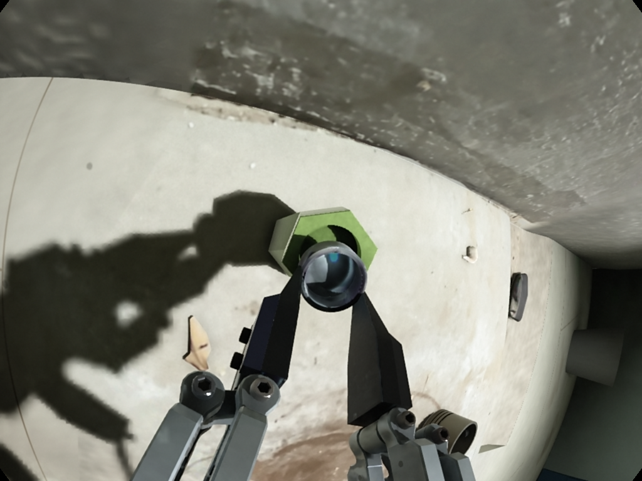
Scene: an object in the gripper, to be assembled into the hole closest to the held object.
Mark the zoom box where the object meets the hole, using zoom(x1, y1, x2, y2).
zoom(250, 180, 400, 330)
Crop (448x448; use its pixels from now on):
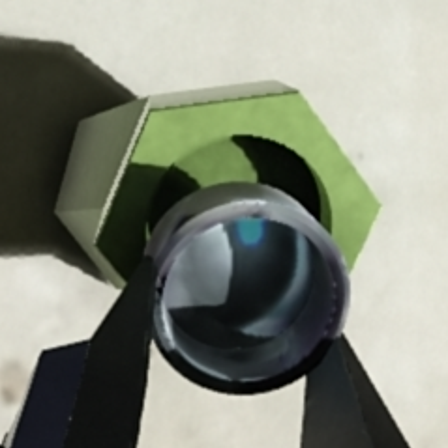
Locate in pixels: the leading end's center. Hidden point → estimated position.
(234, 270)
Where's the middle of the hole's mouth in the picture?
(240, 227)
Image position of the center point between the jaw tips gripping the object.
(236, 304)
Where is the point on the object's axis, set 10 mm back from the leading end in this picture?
(242, 290)
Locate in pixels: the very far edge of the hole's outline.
(270, 309)
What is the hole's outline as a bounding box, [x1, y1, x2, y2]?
[146, 134, 331, 314]
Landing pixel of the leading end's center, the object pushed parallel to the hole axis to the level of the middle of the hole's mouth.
(232, 263)
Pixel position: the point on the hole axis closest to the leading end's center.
(242, 233)
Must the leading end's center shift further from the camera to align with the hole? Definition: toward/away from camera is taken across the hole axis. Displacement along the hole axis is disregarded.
No
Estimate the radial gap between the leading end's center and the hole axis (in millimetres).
6.3
